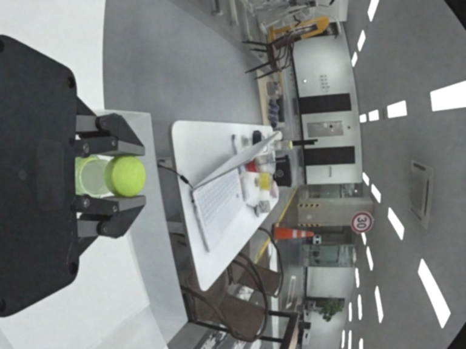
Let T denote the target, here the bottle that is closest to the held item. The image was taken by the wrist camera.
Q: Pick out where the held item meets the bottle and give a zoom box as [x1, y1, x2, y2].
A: [80, 130, 180, 230]
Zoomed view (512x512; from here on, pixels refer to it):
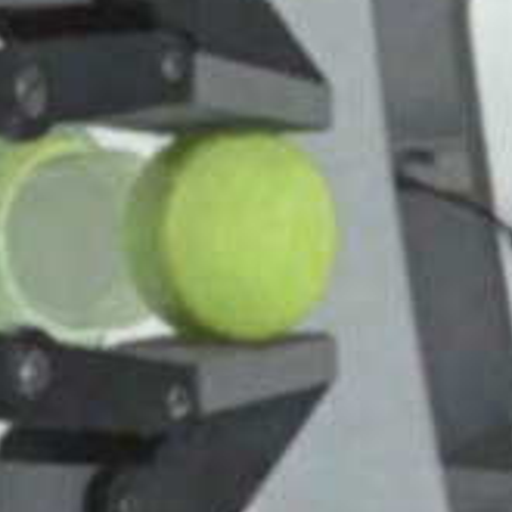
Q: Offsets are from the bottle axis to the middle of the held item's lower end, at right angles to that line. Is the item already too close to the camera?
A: No
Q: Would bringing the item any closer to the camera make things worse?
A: No
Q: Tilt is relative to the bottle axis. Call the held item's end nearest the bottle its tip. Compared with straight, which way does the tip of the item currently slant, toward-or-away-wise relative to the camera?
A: Away from the camera
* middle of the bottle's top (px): (116, 238)
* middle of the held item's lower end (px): (212, 235)
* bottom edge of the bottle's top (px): (122, 330)
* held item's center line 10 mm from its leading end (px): (246, 234)
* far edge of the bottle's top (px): (185, 234)
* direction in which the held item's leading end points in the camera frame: [-0.84, 0.02, 0.54]
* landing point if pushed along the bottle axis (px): (180, 236)
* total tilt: 9.5°
